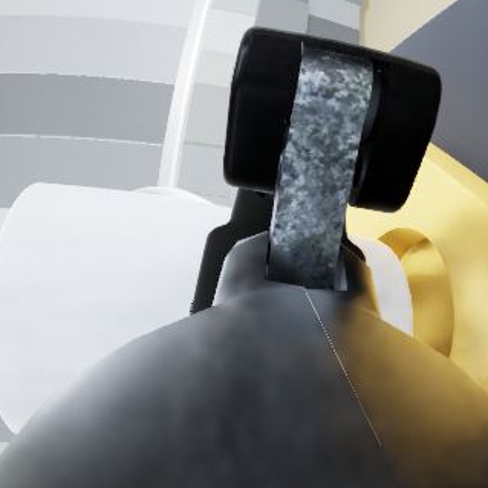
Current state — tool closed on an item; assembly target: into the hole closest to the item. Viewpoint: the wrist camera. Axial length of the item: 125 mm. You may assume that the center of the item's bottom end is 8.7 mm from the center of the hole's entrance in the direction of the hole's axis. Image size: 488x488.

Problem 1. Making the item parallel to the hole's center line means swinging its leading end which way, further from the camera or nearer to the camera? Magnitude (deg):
3° further
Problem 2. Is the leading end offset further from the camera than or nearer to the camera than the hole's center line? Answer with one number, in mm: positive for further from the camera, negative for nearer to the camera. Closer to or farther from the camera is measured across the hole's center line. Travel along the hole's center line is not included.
+3.6
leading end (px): x=367, y=329
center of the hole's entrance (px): x=391, y=322
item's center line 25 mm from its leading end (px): x=306, y=326
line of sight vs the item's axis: 64°
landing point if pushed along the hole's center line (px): x=385, y=330
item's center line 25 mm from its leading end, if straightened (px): x=307, y=326
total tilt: 3°
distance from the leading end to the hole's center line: 5.0 mm
